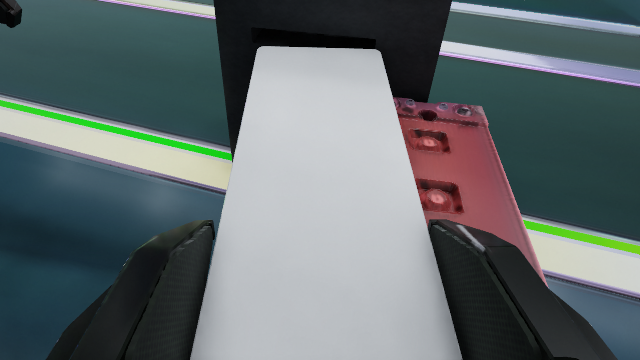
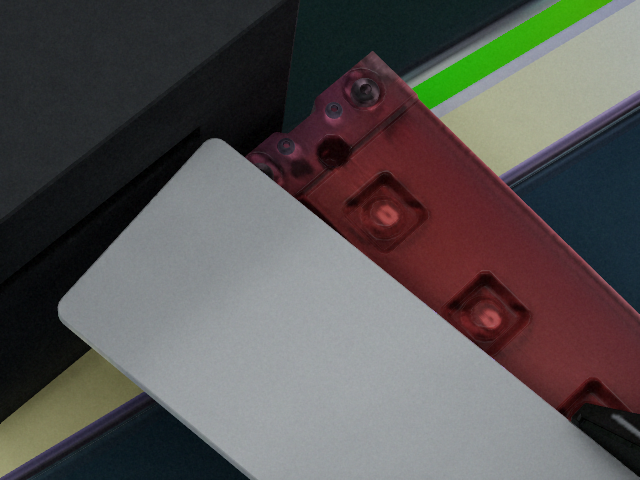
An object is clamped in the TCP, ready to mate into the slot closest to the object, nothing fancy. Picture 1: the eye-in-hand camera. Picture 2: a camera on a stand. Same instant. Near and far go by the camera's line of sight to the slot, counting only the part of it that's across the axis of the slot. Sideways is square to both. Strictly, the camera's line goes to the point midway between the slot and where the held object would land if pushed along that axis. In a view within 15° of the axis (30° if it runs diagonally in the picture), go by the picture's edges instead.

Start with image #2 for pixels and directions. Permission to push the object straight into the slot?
No. Swing the object's back end 8° to the left and 6° toward the viewer, pivoting on its leading end. Shift the object 3.5 mm to the left and 3.2 mm toward the viewer. Then slide it straight in.
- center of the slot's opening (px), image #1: [312, 41]
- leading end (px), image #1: [319, 52]
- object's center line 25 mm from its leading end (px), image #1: [319, 80]
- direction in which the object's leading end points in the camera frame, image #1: [-0.01, -0.69, 0.72]
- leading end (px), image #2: [133, 221]
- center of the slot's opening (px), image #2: [102, 210]
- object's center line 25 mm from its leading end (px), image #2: [218, 291]
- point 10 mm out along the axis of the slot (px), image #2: [131, 241]
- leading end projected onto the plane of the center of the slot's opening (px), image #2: [116, 203]
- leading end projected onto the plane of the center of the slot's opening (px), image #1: [320, 47]
